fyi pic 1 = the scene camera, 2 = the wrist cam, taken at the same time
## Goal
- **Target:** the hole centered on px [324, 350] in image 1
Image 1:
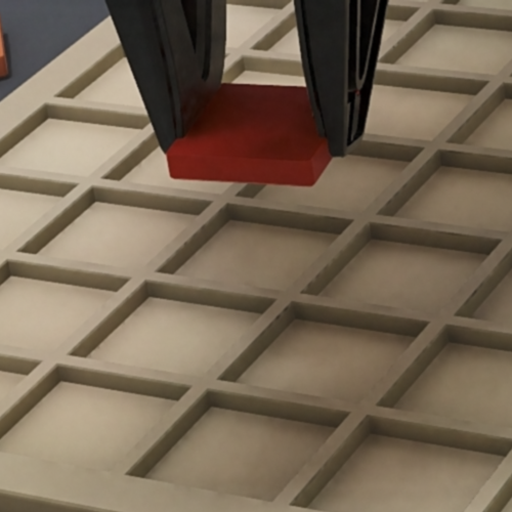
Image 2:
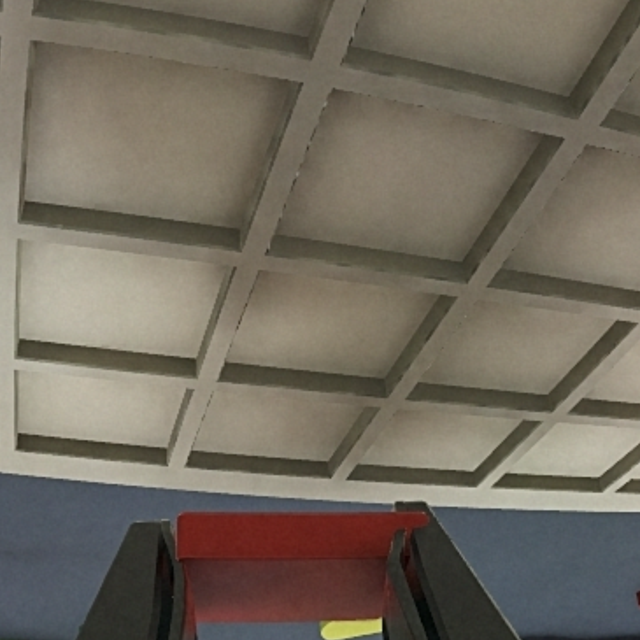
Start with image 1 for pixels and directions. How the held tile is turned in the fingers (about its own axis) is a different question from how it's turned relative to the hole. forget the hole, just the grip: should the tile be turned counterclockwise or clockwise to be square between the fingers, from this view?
counterclockwise

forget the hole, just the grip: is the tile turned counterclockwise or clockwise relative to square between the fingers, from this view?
clockwise

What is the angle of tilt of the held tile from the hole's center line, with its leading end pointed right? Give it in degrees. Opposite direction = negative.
0

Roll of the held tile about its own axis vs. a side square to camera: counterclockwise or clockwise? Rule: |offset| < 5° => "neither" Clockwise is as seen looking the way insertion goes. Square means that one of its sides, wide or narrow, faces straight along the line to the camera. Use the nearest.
clockwise

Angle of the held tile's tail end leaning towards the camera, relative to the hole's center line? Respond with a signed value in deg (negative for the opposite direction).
1

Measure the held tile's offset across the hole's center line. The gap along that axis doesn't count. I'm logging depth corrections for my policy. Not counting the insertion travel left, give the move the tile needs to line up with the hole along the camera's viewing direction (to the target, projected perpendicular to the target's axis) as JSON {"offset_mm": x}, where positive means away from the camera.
{"offset_mm": -10.6}

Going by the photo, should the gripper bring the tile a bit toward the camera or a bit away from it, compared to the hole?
A bit toward the camera, 10.6 mm.

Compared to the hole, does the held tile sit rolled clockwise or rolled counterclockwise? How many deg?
counterclockwise, 8°
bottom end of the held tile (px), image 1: (267, 146)
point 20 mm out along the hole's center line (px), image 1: (308, 245)
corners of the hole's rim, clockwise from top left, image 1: (292, 301), (429, 322), (358, 402), (217, 379)
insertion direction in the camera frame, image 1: [0.11, 0.85, 0.52]
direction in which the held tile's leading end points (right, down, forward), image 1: [0.11, 0.83, 0.54]
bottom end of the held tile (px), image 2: (290, 552)
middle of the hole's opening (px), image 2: (330, 341)
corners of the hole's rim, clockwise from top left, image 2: (260, 270), (456, 297), (386, 397), (217, 380)
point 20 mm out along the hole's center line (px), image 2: (341, 472)
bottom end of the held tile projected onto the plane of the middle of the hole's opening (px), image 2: (278, 305)
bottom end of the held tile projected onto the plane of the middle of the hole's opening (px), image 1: (294, 323)

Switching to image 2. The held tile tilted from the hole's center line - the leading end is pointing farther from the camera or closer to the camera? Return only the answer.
closer

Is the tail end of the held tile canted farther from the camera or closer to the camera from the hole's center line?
farther
